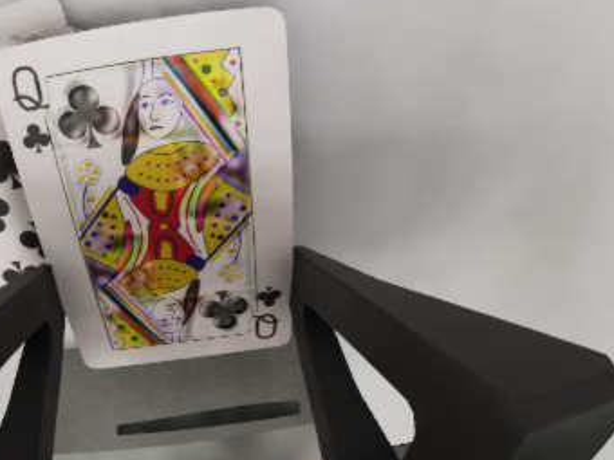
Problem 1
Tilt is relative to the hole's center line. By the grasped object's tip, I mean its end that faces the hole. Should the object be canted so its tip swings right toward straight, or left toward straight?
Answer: Right
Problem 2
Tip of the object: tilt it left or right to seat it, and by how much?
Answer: Right by 4°
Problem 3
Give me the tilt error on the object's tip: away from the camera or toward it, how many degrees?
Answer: Toward the camera, 9°
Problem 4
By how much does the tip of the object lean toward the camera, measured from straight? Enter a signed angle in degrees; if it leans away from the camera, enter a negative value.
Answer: 9°
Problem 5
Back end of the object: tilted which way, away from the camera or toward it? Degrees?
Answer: Away from the camera, 9°
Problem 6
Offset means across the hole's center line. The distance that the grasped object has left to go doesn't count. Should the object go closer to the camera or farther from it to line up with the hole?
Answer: Closer
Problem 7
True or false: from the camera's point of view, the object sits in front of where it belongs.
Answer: False
